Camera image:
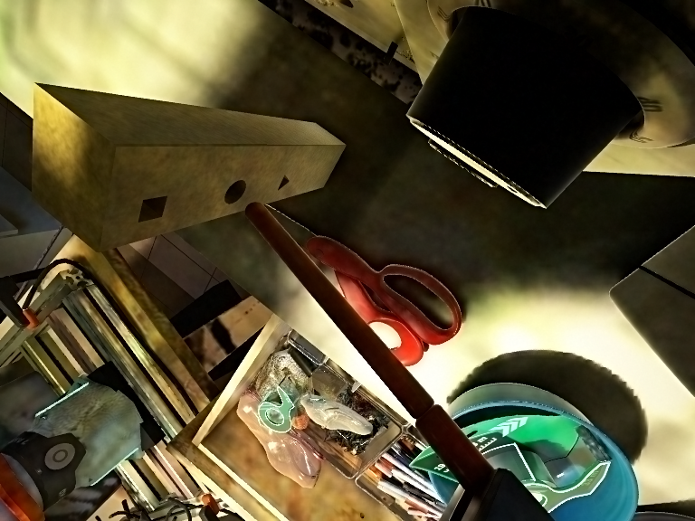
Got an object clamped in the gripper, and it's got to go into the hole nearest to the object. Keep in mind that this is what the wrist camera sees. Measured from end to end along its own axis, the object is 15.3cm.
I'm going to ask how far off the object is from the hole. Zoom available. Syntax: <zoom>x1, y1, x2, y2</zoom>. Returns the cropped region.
<zoom>210, 130, 340, 260</zoom>
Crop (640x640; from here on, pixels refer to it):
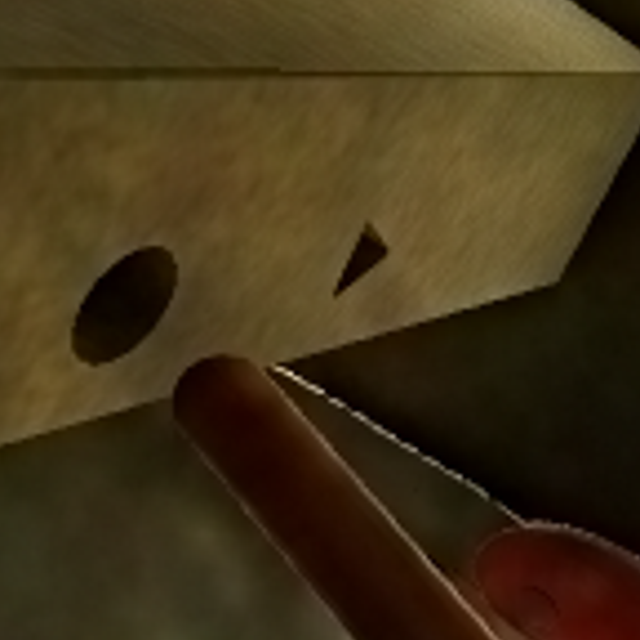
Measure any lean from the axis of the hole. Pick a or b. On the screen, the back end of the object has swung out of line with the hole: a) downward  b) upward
a
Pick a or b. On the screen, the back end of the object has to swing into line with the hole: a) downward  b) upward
b
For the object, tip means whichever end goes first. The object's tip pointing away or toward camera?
away
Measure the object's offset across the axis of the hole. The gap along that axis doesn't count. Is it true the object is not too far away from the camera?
No
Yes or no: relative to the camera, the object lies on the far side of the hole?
Yes
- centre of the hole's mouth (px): [125, 306]
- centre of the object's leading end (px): [209, 385]
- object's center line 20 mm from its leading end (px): [334, 536]
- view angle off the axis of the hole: 62°
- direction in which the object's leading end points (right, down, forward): [-0.63, -0.69, 0.36]
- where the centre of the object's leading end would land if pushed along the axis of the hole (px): [136, 330]
